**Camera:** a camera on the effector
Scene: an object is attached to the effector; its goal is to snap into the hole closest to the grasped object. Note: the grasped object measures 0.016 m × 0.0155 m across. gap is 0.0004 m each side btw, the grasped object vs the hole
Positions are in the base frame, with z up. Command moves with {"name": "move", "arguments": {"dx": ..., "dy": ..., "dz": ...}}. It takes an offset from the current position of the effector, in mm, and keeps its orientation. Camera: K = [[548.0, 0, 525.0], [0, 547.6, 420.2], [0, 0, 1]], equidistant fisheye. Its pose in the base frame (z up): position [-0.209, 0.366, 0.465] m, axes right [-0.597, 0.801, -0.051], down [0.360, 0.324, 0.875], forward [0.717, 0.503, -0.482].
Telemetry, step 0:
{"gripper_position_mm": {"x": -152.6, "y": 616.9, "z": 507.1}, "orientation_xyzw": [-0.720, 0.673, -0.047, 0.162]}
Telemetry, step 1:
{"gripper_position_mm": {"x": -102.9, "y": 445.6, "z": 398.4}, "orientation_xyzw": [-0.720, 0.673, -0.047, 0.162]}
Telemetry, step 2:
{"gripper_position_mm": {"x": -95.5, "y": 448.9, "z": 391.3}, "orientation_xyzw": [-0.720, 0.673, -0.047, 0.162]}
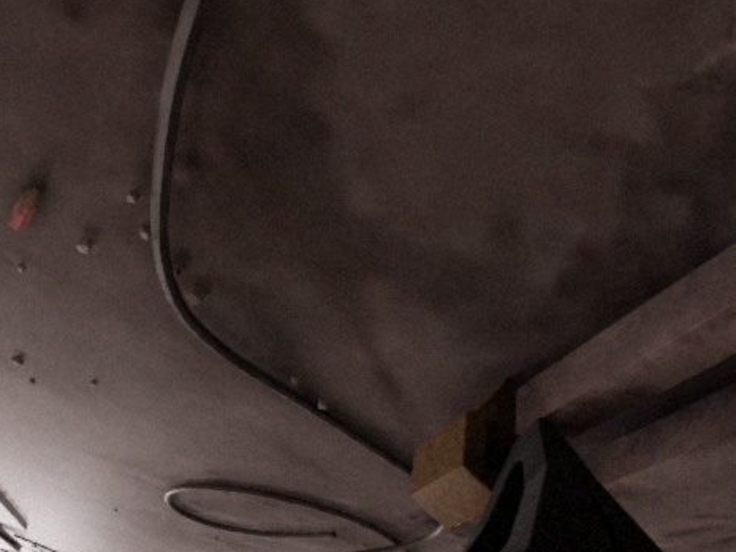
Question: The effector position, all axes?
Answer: {"x": -95.5, "y": 448.9, "z": 391.3}
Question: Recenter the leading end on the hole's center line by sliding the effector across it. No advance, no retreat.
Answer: {"name": "move", "arguments": {"dx": 0.0, "dy": -1.5, "dz": 7.0}}
